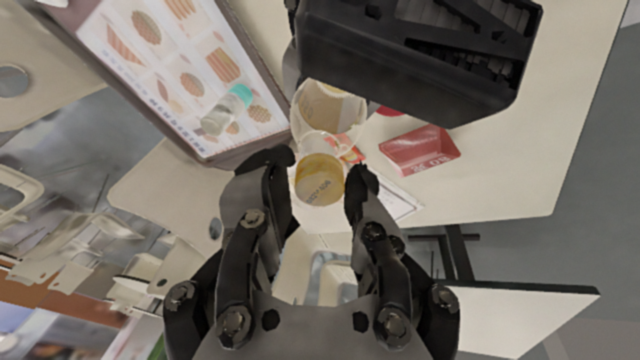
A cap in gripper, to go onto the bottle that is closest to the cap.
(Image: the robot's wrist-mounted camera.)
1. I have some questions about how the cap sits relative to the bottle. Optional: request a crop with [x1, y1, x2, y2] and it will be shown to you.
[270, 110, 370, 210]
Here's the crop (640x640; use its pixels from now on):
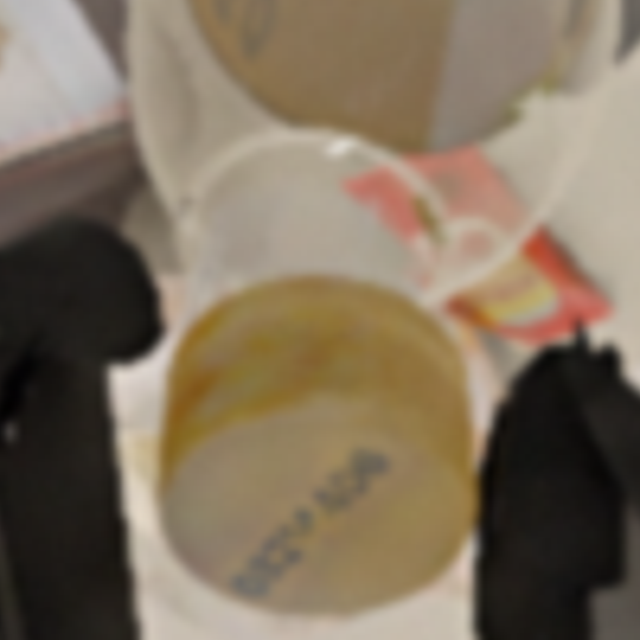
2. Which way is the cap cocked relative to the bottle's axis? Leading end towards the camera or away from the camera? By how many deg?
away, 3.4°
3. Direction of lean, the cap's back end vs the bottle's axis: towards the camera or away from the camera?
towards
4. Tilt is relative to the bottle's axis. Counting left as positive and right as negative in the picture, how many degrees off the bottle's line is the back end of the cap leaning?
-9.1°
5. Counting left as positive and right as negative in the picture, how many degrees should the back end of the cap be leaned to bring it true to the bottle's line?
9.1°
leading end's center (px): (317, 392)
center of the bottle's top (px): (290, 351)
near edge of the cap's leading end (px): (348, 273)
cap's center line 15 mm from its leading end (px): (316, 507)
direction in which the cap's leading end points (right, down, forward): [0.00, -0.71, 0.71]
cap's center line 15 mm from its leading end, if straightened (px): (288, 508)
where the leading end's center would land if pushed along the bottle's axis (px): (325, 360)
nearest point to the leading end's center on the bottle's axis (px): (281, 382)
